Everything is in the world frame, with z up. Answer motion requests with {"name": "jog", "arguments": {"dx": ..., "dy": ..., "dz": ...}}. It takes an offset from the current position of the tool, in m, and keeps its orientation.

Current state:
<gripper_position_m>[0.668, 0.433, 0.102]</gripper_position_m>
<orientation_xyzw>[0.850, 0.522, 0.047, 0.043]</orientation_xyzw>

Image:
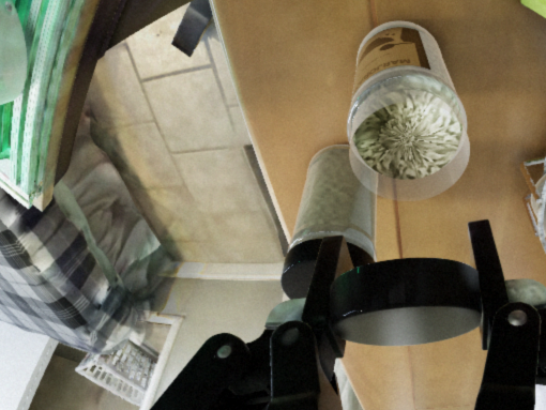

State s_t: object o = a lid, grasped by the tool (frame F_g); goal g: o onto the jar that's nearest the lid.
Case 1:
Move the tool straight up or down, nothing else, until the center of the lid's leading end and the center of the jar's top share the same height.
{"name": "jog", "arguments": {"dx": 0.000, "dy": 0.000, "dz": -0.047}}
